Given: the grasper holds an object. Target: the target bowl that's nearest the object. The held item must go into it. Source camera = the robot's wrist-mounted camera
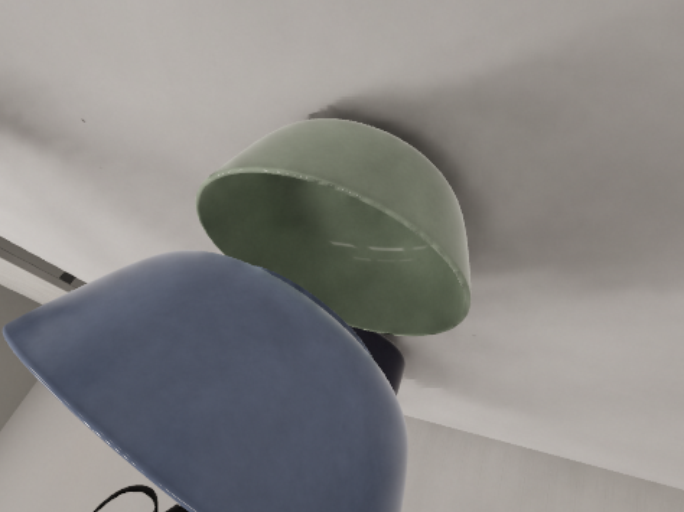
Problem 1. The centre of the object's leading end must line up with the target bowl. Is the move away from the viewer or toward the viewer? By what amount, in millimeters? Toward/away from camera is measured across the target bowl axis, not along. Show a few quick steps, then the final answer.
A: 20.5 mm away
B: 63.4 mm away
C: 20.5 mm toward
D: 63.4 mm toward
Leading end at [300, 325], target bowl at [324, 272]
Gap along the axis ≈ 33.8 mm
Pushed straight in, it lands at [332, 254]
Its miss has a component of 19.1 px toward the viewer
Scale that way ≈ 0.93 px/mm
Offset = 19.1 / 0.93 = 20.5 mm
Final answer: A

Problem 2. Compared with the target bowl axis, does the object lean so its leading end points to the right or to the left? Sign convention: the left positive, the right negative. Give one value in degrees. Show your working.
Leading end at [300, 325]
50 mm back along its center line: [210, 443]
If it were straight, that would be at [239, 460]
The difference has a component of 33.2 px to the left
At about 3.04 px/mm, that's 33.2 / 3.04 = 10.9 mm
Its rear end leans asin(10.9 / 50) = 13° that way, so its leading end points to the right
Final answer: -13

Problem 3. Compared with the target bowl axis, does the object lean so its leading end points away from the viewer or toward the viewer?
Away
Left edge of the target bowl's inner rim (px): [199, 215]
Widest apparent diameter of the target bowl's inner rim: 286 px
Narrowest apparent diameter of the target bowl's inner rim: 119 px
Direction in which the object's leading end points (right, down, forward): [0.55, -0.69, 0.47]
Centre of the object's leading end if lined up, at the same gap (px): [295, 336]
